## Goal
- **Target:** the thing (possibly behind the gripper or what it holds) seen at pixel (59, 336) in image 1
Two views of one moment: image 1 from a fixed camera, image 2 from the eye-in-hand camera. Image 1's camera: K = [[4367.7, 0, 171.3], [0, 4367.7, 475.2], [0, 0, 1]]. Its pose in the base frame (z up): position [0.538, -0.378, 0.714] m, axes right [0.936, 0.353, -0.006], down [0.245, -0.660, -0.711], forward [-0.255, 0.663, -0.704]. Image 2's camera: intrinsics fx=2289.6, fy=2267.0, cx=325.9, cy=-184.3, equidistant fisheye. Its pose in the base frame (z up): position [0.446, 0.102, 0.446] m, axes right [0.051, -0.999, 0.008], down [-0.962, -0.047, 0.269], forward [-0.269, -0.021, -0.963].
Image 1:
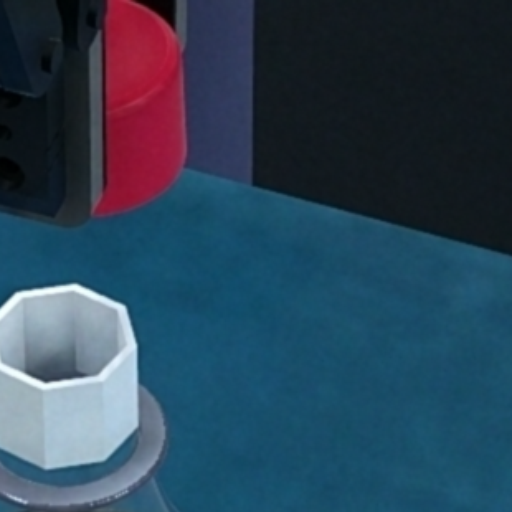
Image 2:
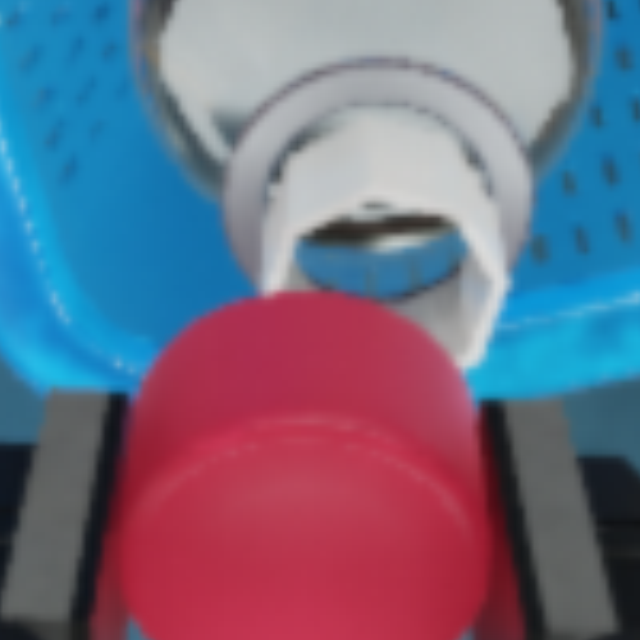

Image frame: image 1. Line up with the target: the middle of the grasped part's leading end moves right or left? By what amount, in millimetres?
5.4 mm left
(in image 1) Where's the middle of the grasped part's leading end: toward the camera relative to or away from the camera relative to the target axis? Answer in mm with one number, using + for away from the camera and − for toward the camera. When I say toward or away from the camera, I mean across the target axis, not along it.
6.5
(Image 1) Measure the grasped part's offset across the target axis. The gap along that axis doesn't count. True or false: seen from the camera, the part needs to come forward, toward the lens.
True
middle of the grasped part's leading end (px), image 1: [88, 153]
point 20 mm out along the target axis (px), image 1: [56, 241]
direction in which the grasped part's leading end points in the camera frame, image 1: [0.04, 0.72, 0.69]
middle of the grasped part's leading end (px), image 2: [304, 438]
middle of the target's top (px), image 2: [384, 296]
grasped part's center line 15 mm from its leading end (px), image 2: [303, 537]
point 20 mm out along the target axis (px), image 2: [390, 395]
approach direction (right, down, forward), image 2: [-0.01, -0.27, 0.96]
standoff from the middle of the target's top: 32.4 mm
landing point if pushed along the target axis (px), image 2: [304, 271]
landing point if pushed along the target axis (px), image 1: [92, 307]
